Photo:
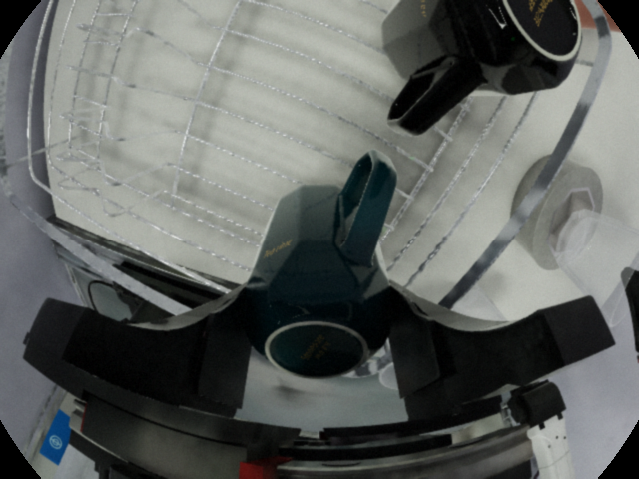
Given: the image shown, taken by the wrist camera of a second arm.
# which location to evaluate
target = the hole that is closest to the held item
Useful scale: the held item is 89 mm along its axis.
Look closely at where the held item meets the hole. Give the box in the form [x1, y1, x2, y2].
[499, 150, 639, 290]
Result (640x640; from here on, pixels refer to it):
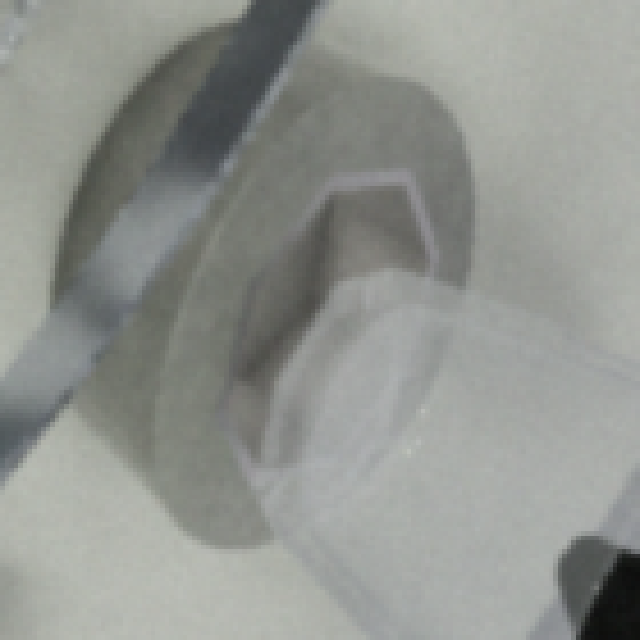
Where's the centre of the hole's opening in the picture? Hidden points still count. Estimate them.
(336, 333)
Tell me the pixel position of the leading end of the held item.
(338, 406)
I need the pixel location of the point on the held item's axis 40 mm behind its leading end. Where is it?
(465, 490)
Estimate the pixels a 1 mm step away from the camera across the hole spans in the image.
2.1
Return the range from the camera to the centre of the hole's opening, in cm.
31.5 cm
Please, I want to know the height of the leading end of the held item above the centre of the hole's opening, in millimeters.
16.9 mm
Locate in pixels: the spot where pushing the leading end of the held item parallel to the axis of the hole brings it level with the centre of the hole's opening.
(293, 368)
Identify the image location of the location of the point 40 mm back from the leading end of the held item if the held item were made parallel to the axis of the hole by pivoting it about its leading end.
(451, 510)
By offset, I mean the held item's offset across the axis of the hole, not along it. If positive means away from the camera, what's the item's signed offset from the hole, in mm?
-9.2 mm
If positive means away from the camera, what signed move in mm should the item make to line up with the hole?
+9.2 mm
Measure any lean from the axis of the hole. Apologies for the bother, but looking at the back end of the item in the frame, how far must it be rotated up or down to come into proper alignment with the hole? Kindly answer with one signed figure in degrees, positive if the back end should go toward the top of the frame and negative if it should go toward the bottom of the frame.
-7.4°
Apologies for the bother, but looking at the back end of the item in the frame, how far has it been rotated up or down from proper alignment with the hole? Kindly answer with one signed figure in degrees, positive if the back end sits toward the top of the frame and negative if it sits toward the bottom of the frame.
+7.4°
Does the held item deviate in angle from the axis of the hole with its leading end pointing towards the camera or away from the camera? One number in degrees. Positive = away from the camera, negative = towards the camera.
-2.6
